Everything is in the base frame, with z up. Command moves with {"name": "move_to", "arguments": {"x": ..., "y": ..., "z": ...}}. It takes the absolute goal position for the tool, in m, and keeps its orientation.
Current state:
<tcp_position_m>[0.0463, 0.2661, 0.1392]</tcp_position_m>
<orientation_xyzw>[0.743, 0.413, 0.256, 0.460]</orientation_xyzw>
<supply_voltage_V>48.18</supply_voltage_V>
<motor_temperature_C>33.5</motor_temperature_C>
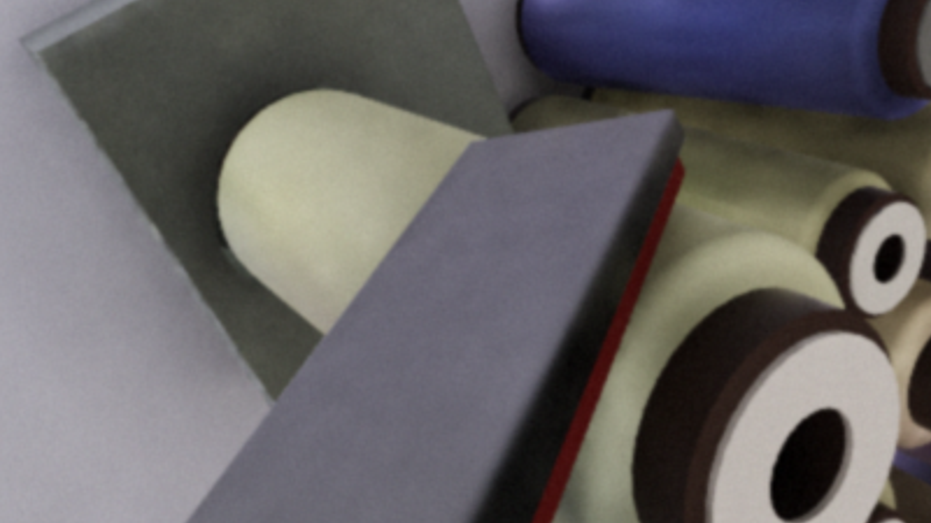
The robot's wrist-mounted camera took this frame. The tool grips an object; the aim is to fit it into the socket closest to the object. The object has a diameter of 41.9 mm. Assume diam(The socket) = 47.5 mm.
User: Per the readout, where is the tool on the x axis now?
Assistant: 0.0463 m

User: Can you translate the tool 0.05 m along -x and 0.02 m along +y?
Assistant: {"name": "move_to", "arguments": {"x": -0.0037, "y": 0.2861, "z": 0.1392}}
